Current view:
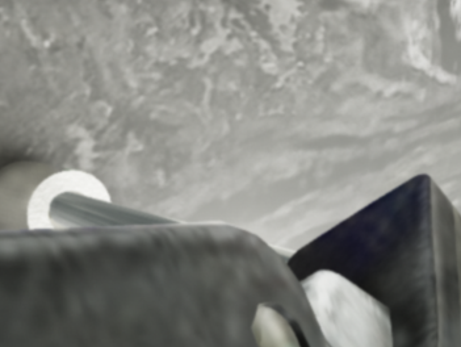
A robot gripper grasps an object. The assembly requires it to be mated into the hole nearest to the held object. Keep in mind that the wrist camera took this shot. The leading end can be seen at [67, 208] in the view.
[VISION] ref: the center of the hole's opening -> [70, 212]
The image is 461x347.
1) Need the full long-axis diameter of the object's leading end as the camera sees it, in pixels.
36 px

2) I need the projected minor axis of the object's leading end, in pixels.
34 px

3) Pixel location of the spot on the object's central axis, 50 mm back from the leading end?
[109, 223]

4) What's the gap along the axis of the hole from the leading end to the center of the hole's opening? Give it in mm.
4.5 mm

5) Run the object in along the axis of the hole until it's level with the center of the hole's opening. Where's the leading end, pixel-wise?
[61, 207]

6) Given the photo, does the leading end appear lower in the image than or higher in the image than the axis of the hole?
higher

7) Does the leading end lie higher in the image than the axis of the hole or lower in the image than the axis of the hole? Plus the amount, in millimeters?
higher, 0.9 mm

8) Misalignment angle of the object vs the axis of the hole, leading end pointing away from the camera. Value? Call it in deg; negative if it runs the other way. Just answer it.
11

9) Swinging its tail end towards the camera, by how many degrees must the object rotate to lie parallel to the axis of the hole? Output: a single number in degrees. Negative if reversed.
-11

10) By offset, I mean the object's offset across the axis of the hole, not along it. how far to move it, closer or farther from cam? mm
farther, 3.3 mm

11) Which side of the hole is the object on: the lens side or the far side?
the lens side

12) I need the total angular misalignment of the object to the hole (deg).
11°
